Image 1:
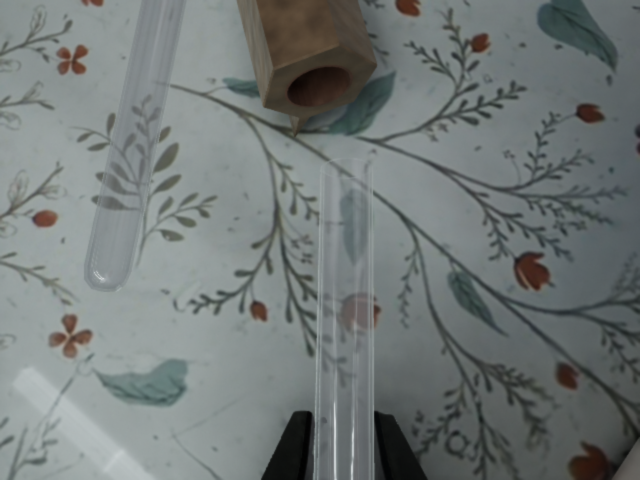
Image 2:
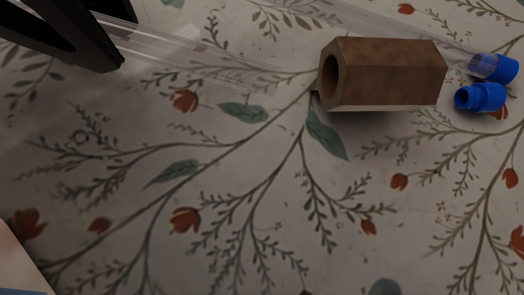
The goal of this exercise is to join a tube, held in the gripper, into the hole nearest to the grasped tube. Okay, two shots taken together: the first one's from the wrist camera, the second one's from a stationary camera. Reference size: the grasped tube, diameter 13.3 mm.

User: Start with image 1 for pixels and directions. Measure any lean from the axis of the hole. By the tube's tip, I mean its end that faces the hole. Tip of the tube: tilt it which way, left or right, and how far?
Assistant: 15° to the left
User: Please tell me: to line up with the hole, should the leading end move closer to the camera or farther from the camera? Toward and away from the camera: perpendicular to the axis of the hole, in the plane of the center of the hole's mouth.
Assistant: Closer
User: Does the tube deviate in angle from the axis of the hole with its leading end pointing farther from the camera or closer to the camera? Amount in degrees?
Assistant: Farther, 6 deg
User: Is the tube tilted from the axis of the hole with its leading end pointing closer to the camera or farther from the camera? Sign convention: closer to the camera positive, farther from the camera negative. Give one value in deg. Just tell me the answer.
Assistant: -6
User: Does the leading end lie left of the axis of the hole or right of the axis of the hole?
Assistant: Right
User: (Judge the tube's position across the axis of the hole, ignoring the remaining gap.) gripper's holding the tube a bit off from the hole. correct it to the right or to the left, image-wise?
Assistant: to the left
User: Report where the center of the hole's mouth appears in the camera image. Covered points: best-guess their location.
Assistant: (318, 87)
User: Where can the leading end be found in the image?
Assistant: (346, 168)
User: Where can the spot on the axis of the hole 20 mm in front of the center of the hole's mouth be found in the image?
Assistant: (338, 159)
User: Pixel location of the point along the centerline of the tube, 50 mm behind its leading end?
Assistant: (344, 373)
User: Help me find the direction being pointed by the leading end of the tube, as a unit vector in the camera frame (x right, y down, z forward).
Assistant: [0.02, -0.97, 0.22]
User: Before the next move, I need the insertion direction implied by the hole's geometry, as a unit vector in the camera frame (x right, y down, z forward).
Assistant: [-0.25, -0.96, 0.16]
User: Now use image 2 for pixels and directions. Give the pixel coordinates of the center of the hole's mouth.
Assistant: (329, 75)
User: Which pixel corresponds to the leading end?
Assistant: (276, 82)
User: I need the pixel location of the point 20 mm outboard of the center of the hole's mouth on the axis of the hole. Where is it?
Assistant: (282, 75)
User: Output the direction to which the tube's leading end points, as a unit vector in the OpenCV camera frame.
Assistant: [0.96, 0.24, 0.16]
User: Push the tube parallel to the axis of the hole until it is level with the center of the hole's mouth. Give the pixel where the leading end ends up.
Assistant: (327, 83)
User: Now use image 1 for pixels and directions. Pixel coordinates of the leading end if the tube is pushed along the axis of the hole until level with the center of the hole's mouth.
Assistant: (325, 92)
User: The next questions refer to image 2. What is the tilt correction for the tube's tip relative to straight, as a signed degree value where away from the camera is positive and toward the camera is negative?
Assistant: +6°
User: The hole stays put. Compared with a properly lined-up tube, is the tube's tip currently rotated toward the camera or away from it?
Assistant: The tip is rotated 6° toward the camera.
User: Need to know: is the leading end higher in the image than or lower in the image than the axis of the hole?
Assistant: Lower
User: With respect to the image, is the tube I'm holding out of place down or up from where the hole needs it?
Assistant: down
